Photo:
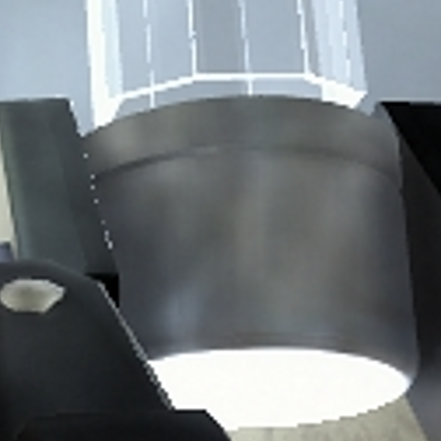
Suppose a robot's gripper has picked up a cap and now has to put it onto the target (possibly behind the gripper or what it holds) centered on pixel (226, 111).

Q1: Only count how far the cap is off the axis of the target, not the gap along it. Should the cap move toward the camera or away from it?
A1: away
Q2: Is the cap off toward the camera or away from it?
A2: toward
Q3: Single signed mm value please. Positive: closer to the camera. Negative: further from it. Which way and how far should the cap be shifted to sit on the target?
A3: -3.4
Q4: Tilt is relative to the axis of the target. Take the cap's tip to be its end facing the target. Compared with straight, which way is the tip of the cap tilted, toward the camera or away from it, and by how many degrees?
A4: Away from the camera, 9°
